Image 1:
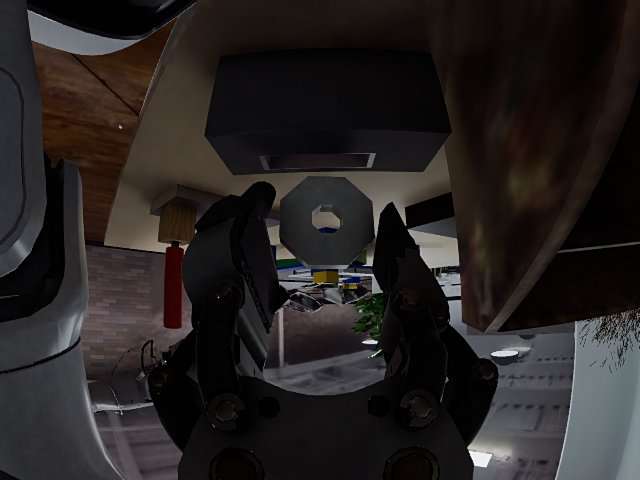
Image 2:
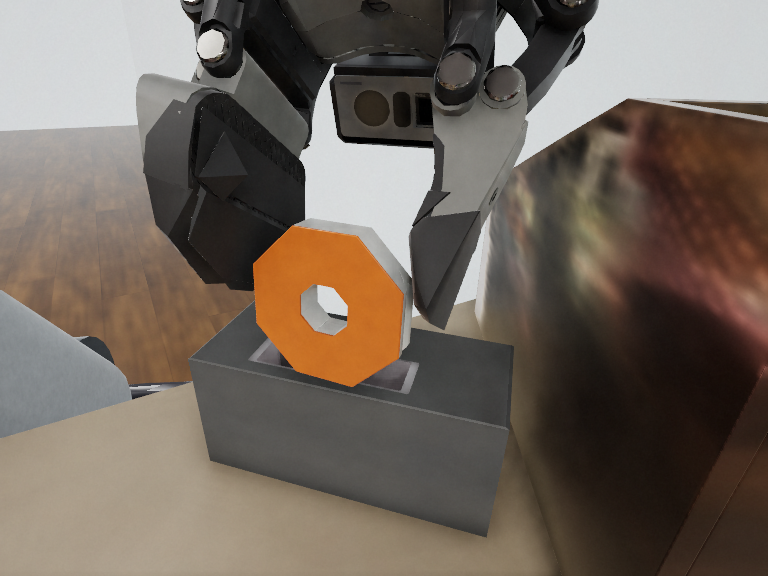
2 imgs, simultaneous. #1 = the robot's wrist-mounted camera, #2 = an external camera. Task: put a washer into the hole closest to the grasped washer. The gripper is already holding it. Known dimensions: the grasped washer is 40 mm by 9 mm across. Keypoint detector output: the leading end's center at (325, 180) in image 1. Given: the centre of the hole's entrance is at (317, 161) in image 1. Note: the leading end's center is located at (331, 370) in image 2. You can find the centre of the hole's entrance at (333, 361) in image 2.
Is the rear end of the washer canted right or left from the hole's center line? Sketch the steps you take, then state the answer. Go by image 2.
Leading end at (331, 370)
30 mm back along its center line: (332, 266)
If it were straight, that would be at (327, 270)
The difference has a component of 4.5 px right
At about 4.18 px/mm, that's 4.5 / 4.18 = 1.1 mm
Its rear end leans asin(1.1 / 30) = 2° that way, so its leading end points left
Answer: Right
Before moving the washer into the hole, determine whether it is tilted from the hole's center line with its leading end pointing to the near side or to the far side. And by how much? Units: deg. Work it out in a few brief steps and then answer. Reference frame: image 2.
If it were straight, the washer would be seen about 52° from end-on
It's seen about 57° from end-on
Its rear end leans 57 - 52 = 5° to the far side, so its leading end points to the near side
Answer: Near side, 5°
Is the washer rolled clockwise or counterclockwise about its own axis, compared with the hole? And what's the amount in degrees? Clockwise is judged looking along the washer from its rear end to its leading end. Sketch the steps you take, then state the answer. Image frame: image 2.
Across its leading end, its midline runs from (299, 362) to (364, 380)
Matched to the hole, that would run from (297, 363) to (365, 378)
So it's rolled about 5° clockwise
Answer: Clockwise, 5°
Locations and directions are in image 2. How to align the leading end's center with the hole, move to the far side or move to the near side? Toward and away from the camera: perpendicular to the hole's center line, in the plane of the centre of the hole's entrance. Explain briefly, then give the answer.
Image 2: leading end at (331, 370), hole at (333, 361)
Image 1: leading end at (325, 180), hole at (317, 161)
Let g be the gap along the axis, d the offset away from image 2's camera, and s the offset to the right in image 2
s ≈ -0.9 mm
In image 2 it looks -2.5 mm out along the axis: 0.8 g + 0.6 d = -2.5
In image 1 it looks 9.0 mm out along the axis: 0.9 g - 0.4 d - 0.18 s = 9.0
Solving: g = 5.0 mm, d = -10.8 mm
Answer: Far side
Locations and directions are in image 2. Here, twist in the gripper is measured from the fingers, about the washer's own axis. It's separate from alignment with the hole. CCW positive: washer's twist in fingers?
-6°
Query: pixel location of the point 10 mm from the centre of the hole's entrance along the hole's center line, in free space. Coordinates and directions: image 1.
(317, 182)
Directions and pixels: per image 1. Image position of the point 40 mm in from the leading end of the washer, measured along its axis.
(327, 267)
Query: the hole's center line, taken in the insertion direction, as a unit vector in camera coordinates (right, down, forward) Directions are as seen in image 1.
[-0.01, -0.98, 0.20]
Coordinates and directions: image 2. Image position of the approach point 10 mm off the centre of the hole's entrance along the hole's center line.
(333, 333)
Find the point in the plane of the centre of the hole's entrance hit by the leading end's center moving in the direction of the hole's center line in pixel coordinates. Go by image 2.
(331, 385)
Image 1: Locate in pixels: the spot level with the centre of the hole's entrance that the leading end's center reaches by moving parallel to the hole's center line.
(325, 170)
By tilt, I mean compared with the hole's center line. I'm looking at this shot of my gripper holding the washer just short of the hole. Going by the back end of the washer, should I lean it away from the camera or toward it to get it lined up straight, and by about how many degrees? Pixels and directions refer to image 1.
Away from the camera, 5°
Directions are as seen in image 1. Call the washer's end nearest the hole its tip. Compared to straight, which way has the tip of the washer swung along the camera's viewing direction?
Away from the camera
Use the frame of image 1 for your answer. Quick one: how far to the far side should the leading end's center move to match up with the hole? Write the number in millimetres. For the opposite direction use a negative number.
-10.2
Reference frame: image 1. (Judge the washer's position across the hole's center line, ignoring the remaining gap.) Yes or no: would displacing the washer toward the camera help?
Yes
